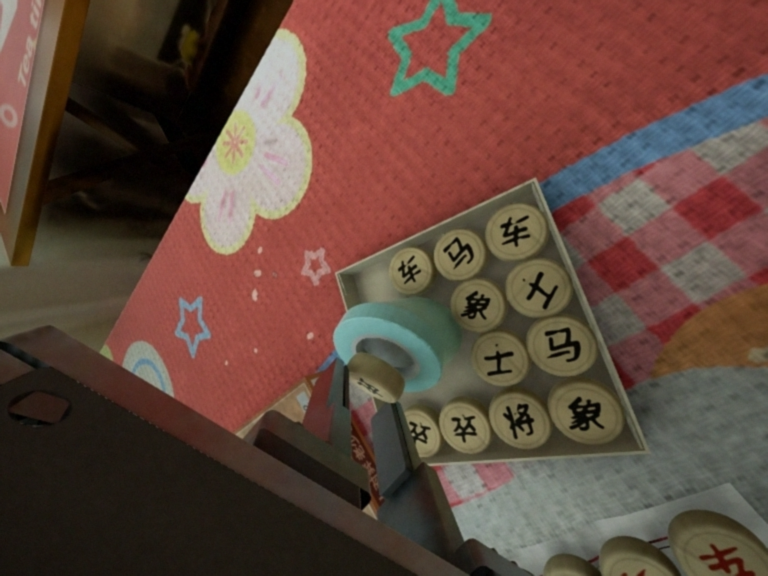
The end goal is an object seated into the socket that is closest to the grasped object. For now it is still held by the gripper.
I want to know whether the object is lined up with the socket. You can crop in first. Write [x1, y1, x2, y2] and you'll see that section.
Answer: [320, 320, 430, 430]
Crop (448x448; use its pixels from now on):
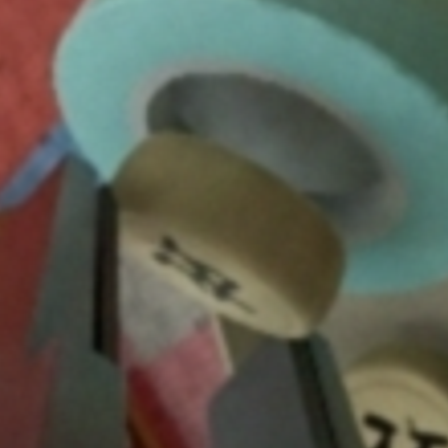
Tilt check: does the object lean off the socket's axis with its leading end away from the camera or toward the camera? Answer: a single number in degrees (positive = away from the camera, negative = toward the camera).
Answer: -14
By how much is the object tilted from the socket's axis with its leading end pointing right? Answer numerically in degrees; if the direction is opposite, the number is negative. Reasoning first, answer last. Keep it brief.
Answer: Leading end at (247, 192)
10 mm back along its center line: (205, 269)
If it were straight, that would be at (216, 266)
The difference has a component of 9.6 px left
At about 9.0 px/mm, that's 9.6 / 9.0 = 1.1 mm
Its back end leans asin(1.1 / 10) = 6° that way, so its leading end points right
Final answer: 6
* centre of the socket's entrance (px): (263, 158)
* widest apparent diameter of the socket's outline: 256 px
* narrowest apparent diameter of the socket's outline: 137 px
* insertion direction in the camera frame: [0.34, -0.64, 0.69]
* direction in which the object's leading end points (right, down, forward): [0.48, -0.73, 0.49]
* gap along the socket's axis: 5.2 mm
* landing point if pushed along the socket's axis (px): (263, 156)
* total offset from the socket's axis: 0.3 mm
